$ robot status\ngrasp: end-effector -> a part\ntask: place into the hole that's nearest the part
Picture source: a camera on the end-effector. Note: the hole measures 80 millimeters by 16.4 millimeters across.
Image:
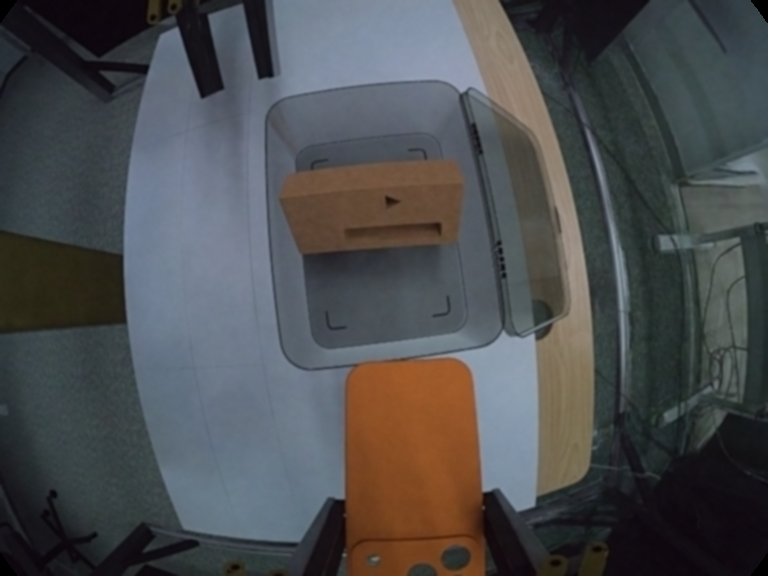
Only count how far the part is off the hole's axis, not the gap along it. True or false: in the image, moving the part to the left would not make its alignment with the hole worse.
True

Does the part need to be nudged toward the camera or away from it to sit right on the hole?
Away from it

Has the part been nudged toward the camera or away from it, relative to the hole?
Toward it

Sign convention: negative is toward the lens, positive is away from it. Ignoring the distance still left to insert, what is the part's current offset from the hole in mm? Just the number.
-2.6

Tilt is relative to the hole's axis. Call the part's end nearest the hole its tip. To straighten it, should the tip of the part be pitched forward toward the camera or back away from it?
The tip should be pitched back away from the camera.

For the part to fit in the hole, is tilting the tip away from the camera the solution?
Yes

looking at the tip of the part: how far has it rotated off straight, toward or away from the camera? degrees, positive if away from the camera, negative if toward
-7°
